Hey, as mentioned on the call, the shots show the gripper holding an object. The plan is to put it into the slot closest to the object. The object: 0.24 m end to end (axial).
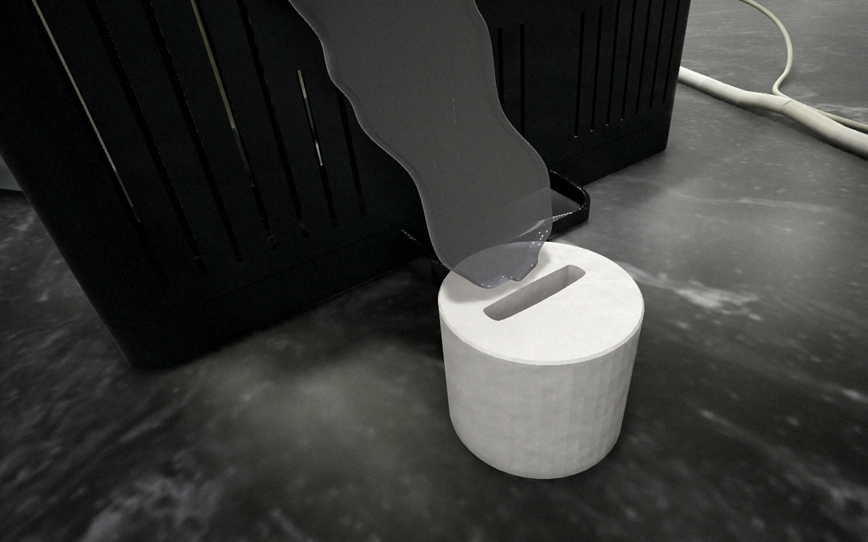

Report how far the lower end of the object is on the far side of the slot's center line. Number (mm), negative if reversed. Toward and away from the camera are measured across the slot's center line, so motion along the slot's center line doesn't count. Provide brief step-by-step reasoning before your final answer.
Bottom at (525, 272), slot at (537, 291)
Gap along the axis ≈ 2.1 mm
Pushed straight in, it lands at (525, 280)
Its miss has a component of 10.0 px away from the camera
Scale that way ≈ 2.76 px/mm
Offset = 10.0 / 2.76 = 3.6 mm
=> 3.6
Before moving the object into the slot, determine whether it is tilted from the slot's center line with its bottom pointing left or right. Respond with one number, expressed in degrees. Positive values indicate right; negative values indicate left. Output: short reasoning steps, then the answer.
Bottom at (525, 272)
30 mm back along its center line: (471, 163)
If it were straight, that would be at (529, 134)
The difference has a component of 54.6 px left
At about 5.72 px/mm, that's 54.6 / 5.72 = 9.5 mm
Its upper end leans asin(9.5 / 30) = 18° that way, so its bottom points right
=> 18
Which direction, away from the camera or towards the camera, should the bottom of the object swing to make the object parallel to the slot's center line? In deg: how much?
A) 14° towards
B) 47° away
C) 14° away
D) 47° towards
A
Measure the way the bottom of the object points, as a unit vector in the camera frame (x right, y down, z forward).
[0.43, 0.64, 0.64]
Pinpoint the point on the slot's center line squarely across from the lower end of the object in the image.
(537, 283)
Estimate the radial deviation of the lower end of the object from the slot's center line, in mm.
4.4
